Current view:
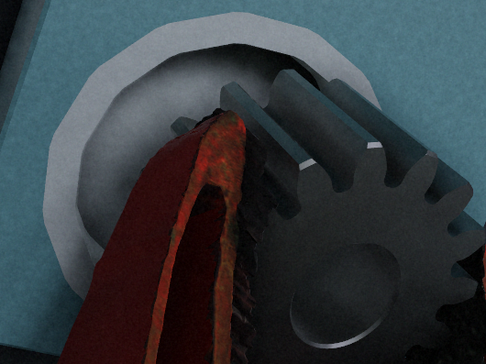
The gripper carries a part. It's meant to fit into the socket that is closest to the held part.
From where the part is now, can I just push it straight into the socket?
Not yet. Swing the part's rear end 7.6° left and 9.6° toward the top of the picture, pivoting on its leading end. Move the part 5 mm left. Then push it straight in.
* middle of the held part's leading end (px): (268, 203)
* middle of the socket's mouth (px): (230, 192)
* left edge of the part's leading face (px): (127, 230)
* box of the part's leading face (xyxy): [129, 68, 392, 321]
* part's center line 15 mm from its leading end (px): (312, 255)
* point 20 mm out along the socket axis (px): (265, 241)
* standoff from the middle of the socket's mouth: 5 mm
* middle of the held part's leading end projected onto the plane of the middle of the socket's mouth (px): (260, 193)
